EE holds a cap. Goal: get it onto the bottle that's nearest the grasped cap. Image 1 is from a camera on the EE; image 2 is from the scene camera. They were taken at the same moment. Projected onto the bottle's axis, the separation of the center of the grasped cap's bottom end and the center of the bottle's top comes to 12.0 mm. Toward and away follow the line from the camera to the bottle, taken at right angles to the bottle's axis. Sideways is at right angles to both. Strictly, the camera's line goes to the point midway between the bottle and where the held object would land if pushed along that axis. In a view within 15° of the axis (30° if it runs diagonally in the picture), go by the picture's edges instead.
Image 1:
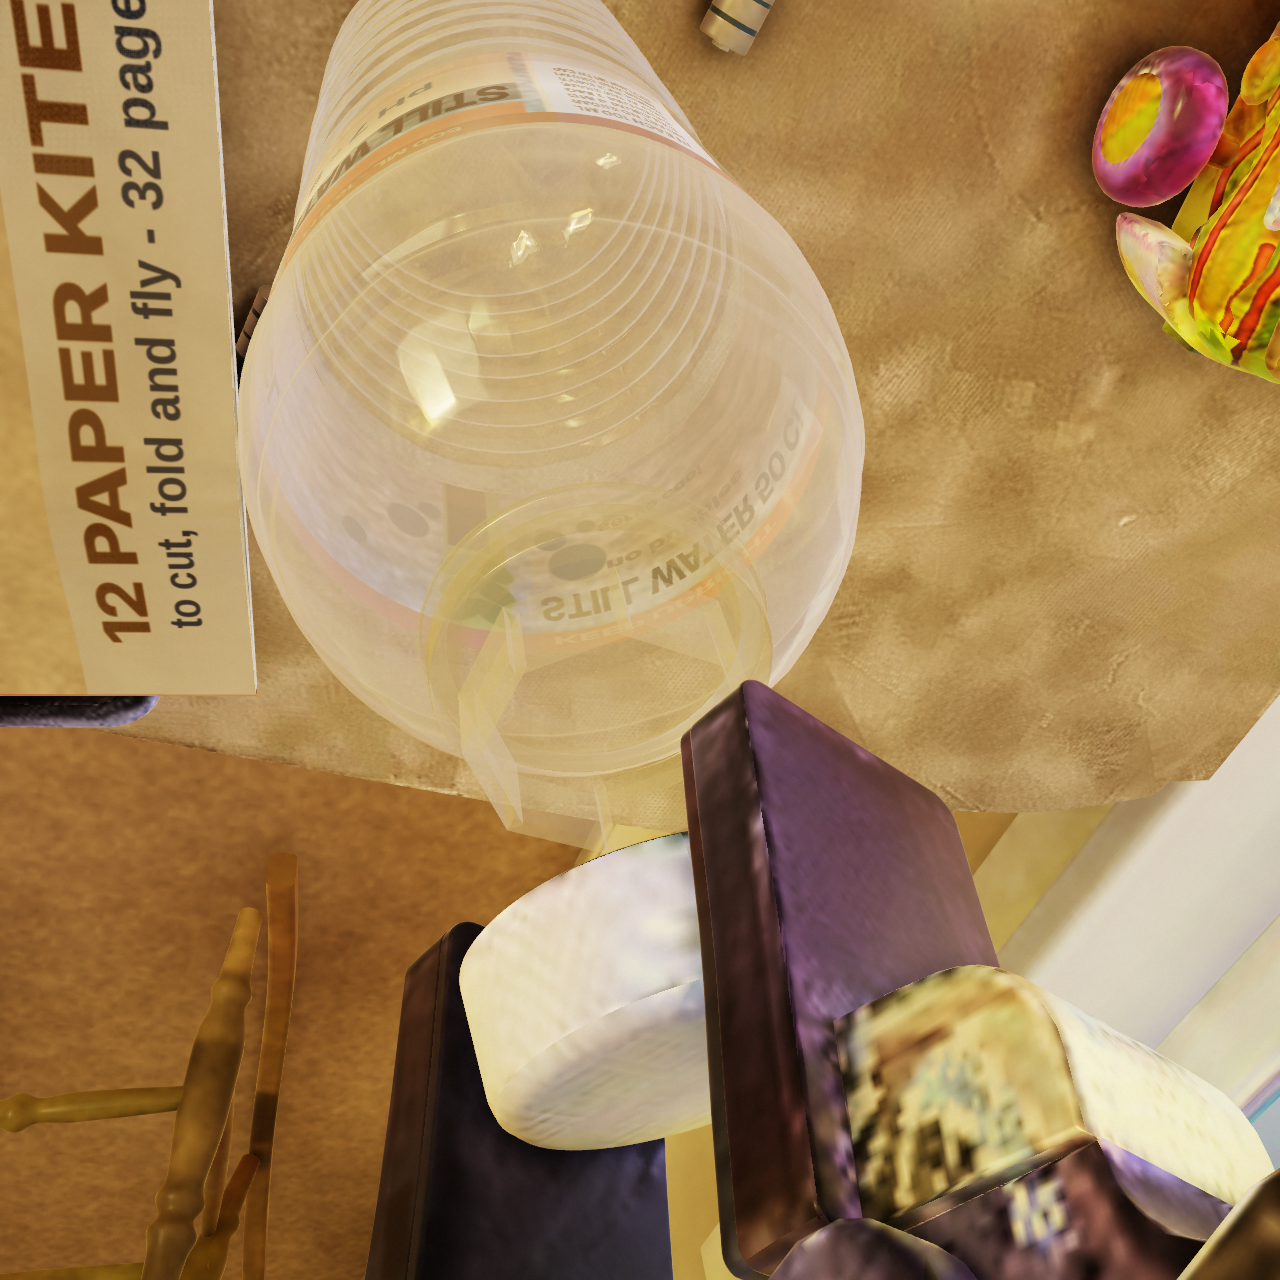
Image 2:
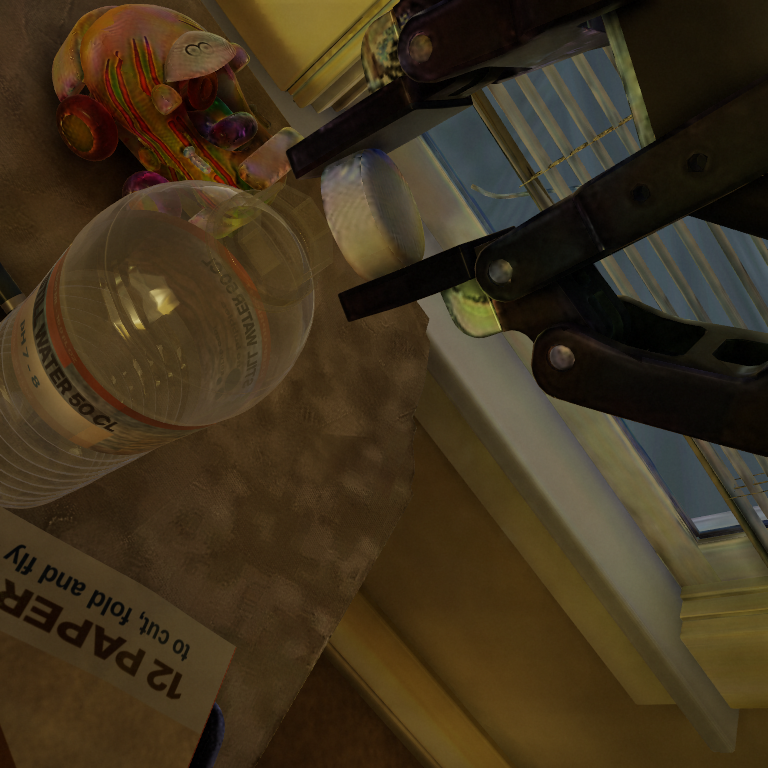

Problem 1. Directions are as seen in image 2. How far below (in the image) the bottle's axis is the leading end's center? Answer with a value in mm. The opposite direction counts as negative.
6.7

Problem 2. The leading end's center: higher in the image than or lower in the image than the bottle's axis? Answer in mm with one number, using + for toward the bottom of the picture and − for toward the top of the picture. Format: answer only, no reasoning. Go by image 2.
6.7
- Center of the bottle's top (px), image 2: (296, 229)
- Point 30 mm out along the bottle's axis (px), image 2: (386, 164)
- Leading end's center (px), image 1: (653, 931)

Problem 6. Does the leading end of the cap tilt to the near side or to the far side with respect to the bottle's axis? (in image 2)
Near side
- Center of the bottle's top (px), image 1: (618, 746)
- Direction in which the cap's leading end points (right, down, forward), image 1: [-0.28, -0.76, 0.59]
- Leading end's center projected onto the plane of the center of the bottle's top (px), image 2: (322, 246)
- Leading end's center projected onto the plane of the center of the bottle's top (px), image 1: (629, 817)
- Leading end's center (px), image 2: (356, 223)

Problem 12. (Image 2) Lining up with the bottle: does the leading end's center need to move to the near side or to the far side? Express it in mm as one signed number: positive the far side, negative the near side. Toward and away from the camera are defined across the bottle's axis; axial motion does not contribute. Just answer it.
-4.2

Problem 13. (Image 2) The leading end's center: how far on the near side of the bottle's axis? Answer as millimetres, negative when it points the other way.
-4.2
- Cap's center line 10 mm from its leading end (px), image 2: (394, 207)
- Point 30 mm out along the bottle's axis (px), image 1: (689, 1083)
